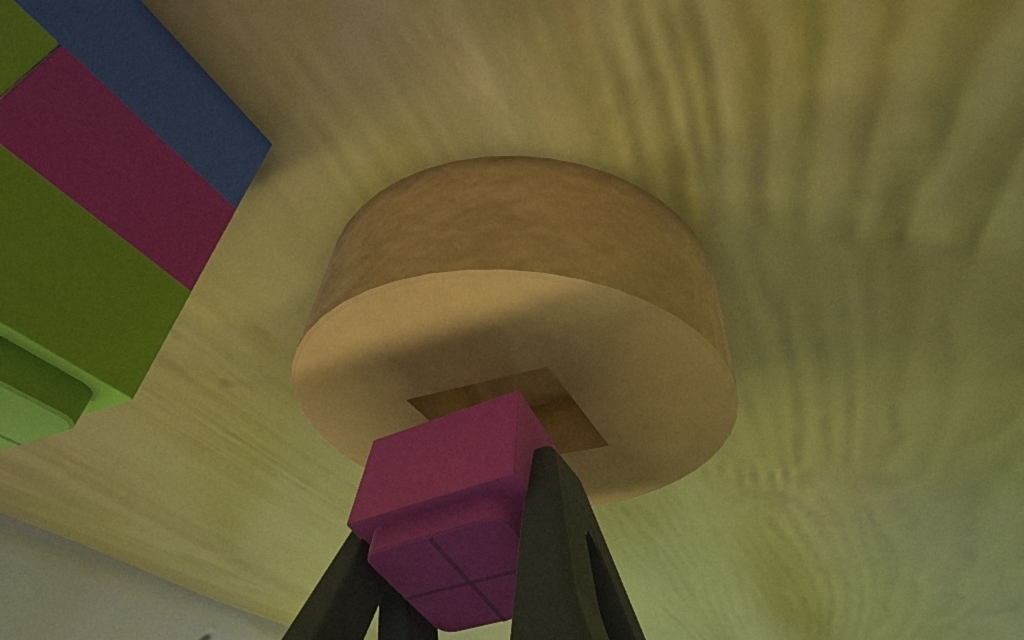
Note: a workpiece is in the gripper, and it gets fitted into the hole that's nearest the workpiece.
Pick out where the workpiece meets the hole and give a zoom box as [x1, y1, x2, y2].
[230, 140, 730, 640]
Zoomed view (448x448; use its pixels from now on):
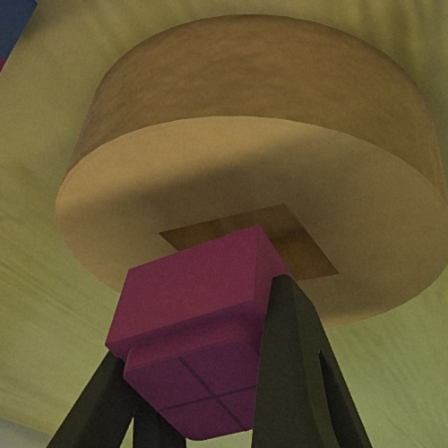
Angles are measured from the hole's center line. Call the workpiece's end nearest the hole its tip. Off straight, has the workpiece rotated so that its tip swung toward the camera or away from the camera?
Away from the camera
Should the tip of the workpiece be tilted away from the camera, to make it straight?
No
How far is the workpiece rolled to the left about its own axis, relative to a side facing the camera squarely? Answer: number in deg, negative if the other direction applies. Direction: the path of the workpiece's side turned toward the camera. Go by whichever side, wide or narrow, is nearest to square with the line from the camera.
+33
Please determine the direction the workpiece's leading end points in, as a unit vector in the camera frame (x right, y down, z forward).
[0.05, -0.57, 0.82]
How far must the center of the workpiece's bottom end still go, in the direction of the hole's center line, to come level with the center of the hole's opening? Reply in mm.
12.3 mm
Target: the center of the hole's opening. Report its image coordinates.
(251, 254)
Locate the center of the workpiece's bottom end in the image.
(226, 295)
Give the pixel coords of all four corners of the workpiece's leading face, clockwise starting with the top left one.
(127, 269), (258, 224), (320, 319), (200, 353)
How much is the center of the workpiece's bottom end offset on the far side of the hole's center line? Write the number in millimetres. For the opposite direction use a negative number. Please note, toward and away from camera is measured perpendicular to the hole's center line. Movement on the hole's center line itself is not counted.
-2.3
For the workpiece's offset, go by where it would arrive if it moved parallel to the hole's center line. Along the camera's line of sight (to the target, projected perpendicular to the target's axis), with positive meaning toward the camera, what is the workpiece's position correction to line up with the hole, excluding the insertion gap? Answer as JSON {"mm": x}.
{"mm": -2.3}
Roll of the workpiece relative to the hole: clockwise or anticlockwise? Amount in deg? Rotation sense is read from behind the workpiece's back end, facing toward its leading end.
0 degrees
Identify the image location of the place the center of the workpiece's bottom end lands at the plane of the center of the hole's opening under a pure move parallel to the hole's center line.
(232, 247)
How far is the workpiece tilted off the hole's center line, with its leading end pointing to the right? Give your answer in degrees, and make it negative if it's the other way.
0
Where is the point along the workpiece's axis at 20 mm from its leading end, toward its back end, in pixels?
(217, 375)
